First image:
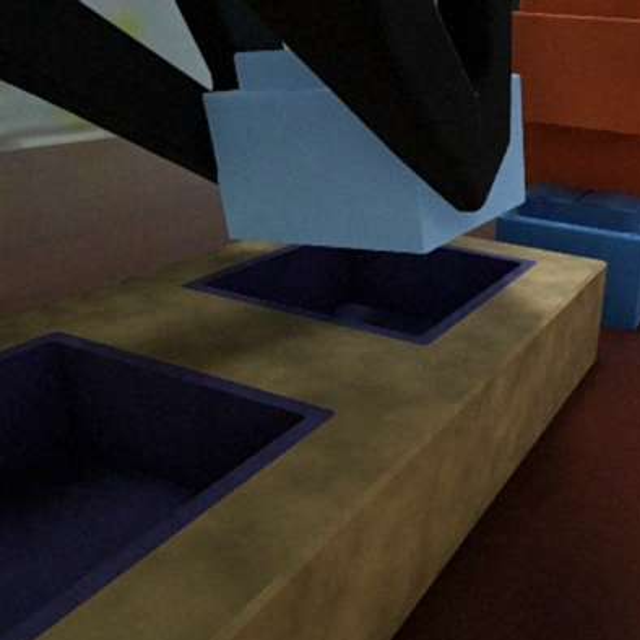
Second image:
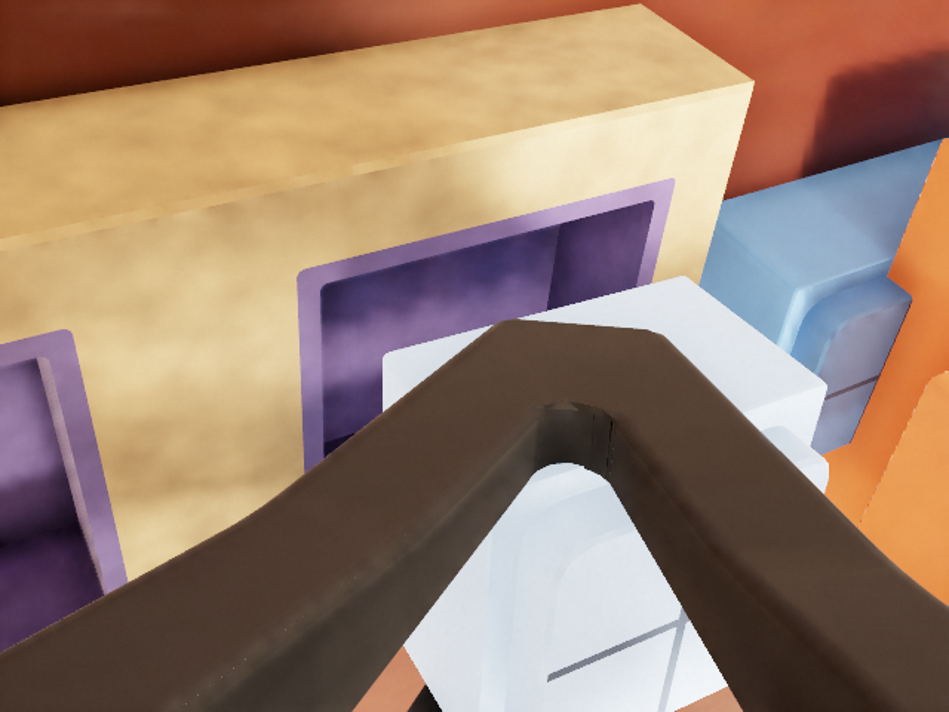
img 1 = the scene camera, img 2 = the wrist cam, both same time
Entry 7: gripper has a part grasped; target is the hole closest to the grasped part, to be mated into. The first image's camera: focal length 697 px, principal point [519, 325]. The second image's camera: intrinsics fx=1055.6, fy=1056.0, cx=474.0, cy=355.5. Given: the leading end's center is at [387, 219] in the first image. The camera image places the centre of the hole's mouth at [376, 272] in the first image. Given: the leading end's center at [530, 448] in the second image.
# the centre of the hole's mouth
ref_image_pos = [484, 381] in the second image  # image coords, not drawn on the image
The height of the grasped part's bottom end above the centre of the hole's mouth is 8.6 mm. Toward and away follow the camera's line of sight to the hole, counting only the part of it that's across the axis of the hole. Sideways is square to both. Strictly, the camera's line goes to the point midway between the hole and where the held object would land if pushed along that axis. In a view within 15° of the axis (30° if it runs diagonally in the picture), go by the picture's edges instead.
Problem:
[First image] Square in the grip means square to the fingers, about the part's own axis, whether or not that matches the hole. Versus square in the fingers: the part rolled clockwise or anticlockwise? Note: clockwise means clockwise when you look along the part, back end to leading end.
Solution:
Clockwise
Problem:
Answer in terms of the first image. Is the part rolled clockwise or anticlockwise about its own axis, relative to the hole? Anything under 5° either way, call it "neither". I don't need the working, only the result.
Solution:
neither
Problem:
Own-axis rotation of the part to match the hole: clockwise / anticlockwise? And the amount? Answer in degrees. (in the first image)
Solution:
1° anticlockwise
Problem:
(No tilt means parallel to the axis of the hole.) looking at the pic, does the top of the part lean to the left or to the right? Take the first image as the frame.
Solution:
left
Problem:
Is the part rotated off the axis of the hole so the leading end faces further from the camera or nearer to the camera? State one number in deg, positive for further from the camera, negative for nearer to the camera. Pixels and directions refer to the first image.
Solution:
-3
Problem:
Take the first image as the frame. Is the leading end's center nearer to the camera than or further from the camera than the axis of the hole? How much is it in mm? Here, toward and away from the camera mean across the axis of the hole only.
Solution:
0.5 mm nearer
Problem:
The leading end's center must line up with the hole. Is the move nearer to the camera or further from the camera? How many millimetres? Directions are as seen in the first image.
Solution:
0.5 mm further
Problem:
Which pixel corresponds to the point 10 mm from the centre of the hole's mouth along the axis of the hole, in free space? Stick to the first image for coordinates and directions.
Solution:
[375, 208]
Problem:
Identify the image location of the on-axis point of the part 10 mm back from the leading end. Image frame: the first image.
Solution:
[379, 150]
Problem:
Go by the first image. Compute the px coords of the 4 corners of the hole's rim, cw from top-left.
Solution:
[200, 284], [346, 229], [523, 262], [419, 336]
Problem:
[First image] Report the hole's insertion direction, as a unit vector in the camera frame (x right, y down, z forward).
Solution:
[-0.07, 0.92, 0.39]
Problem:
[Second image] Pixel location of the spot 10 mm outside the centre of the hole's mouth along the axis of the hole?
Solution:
[535, 447]
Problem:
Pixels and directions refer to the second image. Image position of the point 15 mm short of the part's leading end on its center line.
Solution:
[618, 548]
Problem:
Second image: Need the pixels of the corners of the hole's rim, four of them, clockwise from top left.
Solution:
[320, 285], [656, 198], [599, 449], [325, 549]
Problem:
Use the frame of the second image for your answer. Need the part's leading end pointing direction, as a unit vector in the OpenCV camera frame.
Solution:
[-0.47, -0.52, 0.71]
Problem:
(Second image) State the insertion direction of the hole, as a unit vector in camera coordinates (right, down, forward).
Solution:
[-0.48, -0.61, 0.63]
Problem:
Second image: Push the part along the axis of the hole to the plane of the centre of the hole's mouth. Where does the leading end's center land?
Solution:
[487, 392]
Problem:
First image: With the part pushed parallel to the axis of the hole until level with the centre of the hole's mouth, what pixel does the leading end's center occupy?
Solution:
[388, 273]
